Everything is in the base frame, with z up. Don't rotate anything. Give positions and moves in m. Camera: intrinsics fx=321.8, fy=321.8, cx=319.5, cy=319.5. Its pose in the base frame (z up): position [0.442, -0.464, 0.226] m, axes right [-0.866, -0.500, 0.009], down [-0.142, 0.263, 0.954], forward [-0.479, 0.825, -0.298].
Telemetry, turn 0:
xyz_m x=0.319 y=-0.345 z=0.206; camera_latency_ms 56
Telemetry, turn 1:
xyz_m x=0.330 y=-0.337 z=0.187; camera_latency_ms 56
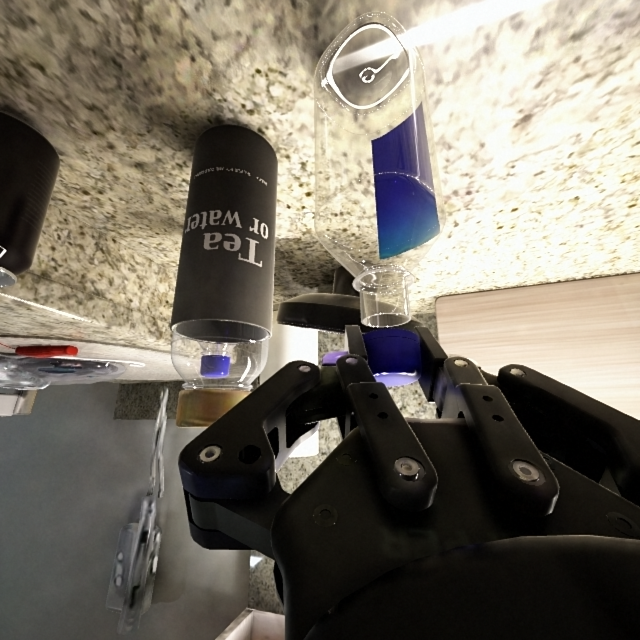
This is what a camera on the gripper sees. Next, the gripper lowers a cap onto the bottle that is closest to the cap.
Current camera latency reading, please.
56 ms

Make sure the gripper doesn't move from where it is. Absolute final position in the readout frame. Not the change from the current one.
x=0.330 y=-0.337 z=0.187

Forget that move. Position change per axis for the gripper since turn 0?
x=0.011 y=0.008 z=-0.019
